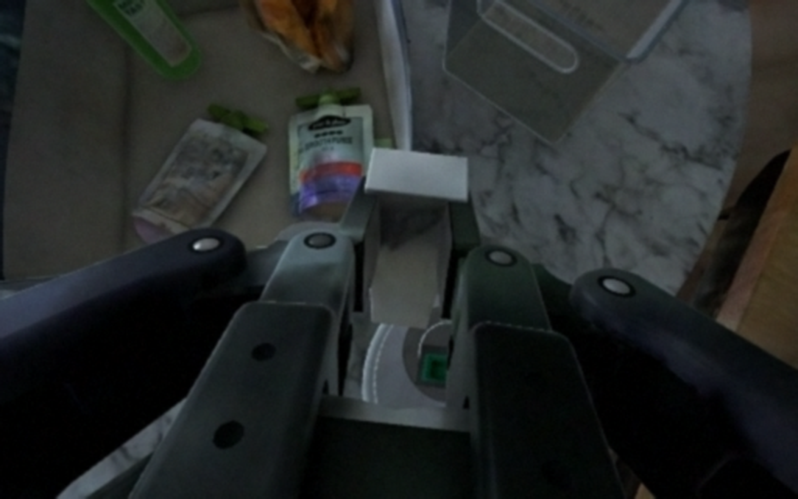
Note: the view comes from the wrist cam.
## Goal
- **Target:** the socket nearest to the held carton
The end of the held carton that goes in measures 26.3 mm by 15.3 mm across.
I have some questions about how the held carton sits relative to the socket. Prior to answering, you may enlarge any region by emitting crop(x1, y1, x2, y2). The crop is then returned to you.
crop(230, 200, 490, 460)
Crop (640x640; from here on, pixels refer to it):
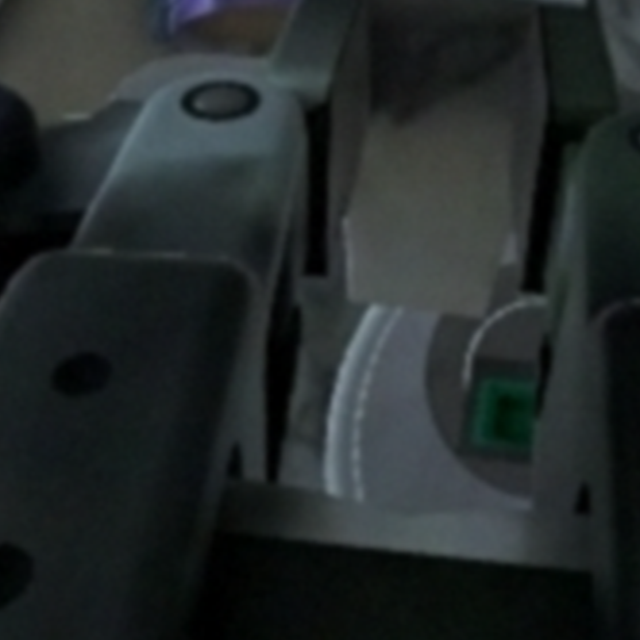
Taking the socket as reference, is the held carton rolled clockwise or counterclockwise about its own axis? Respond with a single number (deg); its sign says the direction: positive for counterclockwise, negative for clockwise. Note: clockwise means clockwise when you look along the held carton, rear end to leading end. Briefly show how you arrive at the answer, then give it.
Across its leading end, its midline runs from (354, 266) to (486, 282)
Matched to the socket, that would run from (355, 260) to (486, 288)
So it's rolled about 5° counterclockwise
Answer: +5
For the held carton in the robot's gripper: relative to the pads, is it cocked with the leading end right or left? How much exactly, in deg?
left, 1°
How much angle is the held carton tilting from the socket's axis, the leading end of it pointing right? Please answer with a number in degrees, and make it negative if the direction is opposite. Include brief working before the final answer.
Leading end at (420, 274)
50 mm back along its center line: (435, 148)
If it were straight, that would be at (325, 149)
The difference has a component of 105.7 px right
At about 6.35 px/mm, that's 105.7 / 6.35 = 16.6 mm
Its rear end leans asin(16.6 / 50) = 19° that way, so its leading end points left
Answer: -19
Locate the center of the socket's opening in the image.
(529, 416)
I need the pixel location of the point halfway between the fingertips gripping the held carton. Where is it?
(452, 26)
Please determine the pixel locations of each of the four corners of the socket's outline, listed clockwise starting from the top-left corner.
(489, 383), (578, 395), (572, 451), (481, 438)
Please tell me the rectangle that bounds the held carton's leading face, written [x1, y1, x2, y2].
[348, 231, 489, 319]
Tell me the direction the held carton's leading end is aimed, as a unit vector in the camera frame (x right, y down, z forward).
[-0.04, 0.53, 0.85]
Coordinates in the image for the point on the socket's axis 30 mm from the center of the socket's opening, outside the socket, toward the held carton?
(508, 388)
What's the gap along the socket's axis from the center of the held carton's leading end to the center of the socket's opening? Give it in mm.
Hard to tell at this size: about 89 to 118 mm. A closer look would settle it.
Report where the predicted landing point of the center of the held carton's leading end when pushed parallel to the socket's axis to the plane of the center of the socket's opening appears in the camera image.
(528, 416)
